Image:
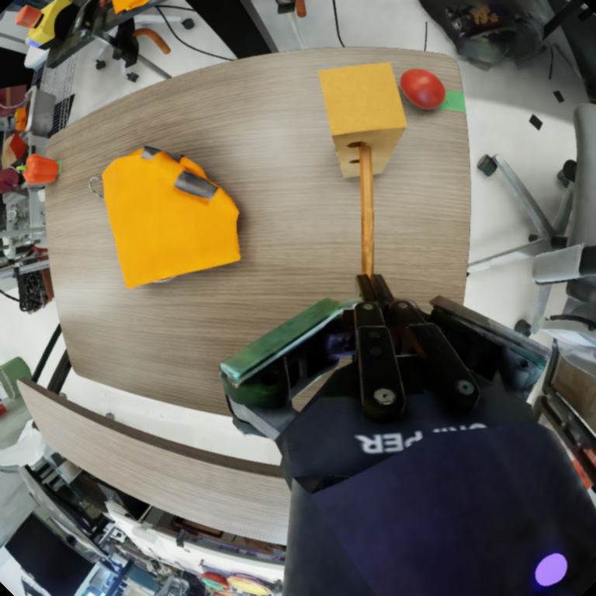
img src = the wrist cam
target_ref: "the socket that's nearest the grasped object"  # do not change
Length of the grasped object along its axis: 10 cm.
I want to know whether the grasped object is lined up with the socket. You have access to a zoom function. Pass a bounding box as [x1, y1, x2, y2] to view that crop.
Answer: [320, 120, 420, 220]
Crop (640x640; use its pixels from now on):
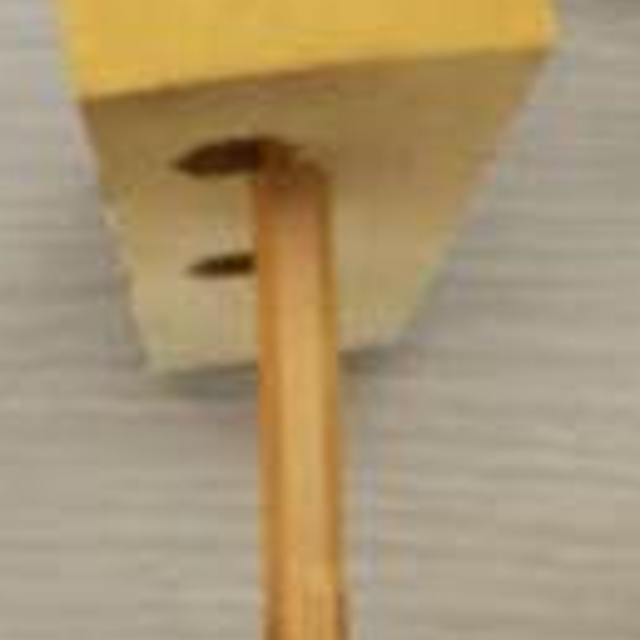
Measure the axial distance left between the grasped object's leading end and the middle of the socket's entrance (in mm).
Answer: 0.5 mm
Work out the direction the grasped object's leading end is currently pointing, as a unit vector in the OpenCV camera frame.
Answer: [-0.04, -0.96, -0.28]
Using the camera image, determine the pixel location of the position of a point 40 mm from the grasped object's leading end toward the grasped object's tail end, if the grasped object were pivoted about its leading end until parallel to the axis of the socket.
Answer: (360, 592)
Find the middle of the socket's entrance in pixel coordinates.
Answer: (235, 157)
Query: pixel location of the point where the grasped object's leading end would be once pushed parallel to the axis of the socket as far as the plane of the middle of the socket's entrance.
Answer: (288, 162)
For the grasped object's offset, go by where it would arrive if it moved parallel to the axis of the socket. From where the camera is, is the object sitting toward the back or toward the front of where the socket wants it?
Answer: back
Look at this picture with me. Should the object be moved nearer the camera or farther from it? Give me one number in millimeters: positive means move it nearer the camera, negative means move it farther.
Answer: +4.3 mm
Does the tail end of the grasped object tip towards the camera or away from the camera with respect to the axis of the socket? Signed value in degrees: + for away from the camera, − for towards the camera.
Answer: +1
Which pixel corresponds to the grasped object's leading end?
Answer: (289, 167)
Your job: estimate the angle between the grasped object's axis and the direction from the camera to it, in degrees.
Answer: 76 degrees
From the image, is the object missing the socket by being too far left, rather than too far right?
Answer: No
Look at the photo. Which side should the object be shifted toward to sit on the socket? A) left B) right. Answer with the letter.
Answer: A
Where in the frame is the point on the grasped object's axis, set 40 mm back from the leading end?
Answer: (305, 595)
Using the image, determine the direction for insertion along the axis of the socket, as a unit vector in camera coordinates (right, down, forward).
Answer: [-0.16, -0.96, -0.23]
